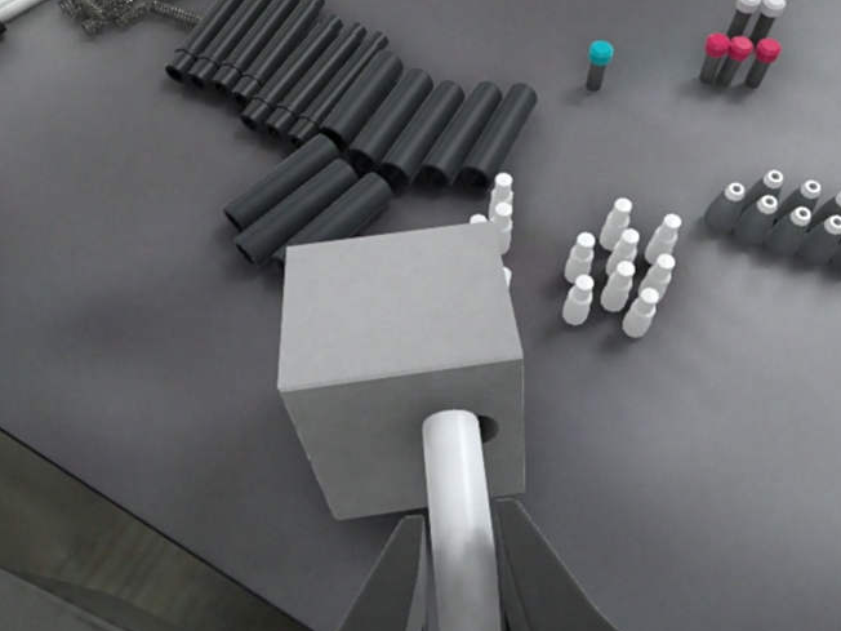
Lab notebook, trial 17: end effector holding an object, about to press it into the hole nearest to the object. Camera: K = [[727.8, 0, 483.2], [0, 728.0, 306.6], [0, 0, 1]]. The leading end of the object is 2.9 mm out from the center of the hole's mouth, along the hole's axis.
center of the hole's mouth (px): [471, 431]
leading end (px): [450, 421]
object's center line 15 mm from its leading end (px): [459, 508]
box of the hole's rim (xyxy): [443, 415, 499, 446]
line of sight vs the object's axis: 66°
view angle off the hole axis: 57°
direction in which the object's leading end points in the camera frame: [-0.12, -0.83, 0.54]
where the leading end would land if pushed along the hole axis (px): [448, 407]
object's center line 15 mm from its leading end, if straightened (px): [460, 501]

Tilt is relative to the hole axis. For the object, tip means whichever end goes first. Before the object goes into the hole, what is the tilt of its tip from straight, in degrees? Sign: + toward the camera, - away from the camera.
+10°

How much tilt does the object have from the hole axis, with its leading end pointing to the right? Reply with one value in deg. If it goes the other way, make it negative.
1

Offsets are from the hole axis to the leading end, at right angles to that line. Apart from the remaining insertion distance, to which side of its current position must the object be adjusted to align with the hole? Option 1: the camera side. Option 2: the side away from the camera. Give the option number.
2

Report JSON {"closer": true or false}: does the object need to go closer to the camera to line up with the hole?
{"closer": false}
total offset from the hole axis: 9.1 mm
